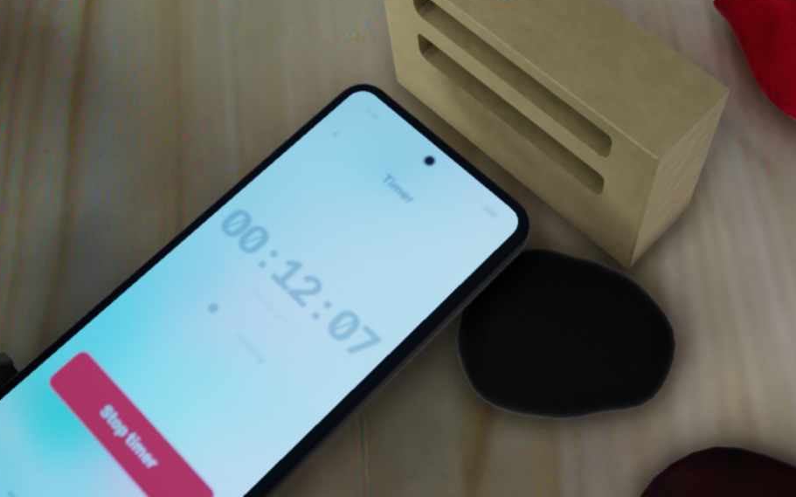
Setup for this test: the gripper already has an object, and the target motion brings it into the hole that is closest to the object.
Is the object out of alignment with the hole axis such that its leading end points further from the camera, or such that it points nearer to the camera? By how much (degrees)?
1° further
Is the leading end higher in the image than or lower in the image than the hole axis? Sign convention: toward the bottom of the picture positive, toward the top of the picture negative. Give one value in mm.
-3.3
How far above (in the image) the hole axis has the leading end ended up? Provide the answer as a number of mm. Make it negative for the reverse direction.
3.3
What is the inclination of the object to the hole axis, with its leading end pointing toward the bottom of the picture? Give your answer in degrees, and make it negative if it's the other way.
0
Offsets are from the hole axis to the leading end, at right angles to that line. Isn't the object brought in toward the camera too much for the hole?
No
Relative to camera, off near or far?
Far
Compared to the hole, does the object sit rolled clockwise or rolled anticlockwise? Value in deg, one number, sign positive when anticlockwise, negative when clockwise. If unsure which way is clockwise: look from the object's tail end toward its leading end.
-1
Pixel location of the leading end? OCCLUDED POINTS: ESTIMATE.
(449, 151)
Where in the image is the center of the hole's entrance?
(506, 112)
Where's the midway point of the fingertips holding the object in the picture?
(116, 493)
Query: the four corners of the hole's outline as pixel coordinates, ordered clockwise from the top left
(417, 31), (605, 178), (601, 198), (419, 54)
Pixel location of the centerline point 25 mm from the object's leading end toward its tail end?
(391, 204)
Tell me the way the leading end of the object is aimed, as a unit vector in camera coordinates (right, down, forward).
[0.71, -0.66, 0.27]
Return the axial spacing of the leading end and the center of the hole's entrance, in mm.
21.5
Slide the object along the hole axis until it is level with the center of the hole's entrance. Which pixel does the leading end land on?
(498, 106)
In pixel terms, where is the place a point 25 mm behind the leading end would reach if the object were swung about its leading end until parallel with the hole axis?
(390, 205)
